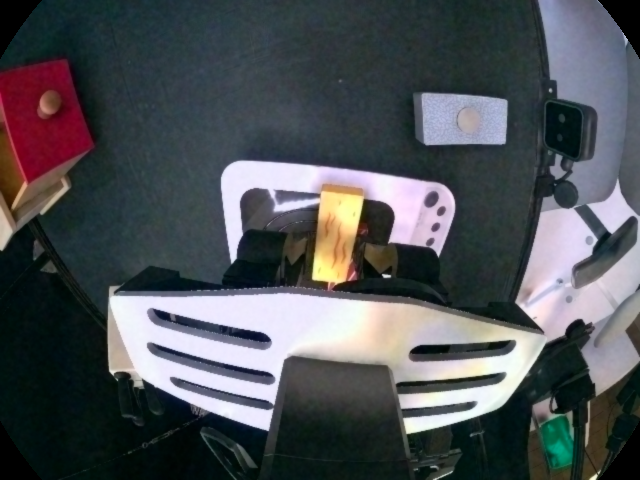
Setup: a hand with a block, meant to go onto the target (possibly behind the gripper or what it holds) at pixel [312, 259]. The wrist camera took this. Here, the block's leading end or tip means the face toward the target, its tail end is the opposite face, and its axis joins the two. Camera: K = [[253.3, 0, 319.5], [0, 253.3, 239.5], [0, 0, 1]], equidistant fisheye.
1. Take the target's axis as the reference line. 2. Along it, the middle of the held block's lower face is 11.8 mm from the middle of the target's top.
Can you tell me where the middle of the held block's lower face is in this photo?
[335, 234]
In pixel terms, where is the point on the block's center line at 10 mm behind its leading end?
[334, 243]
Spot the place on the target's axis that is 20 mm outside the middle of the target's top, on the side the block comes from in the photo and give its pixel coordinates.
[310, 276]
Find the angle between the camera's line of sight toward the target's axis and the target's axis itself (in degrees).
39
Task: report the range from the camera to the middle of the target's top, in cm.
20.3 cm
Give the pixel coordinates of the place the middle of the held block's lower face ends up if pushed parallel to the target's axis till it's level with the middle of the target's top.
[335, 225]
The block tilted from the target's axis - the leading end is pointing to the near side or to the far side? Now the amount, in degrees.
5° to the near side
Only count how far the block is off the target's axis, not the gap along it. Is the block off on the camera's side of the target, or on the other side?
the camera's side
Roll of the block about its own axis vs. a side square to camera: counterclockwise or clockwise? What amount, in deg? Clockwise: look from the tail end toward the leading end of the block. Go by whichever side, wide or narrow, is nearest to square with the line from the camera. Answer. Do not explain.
4° clockwise
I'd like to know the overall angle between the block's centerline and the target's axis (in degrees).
5
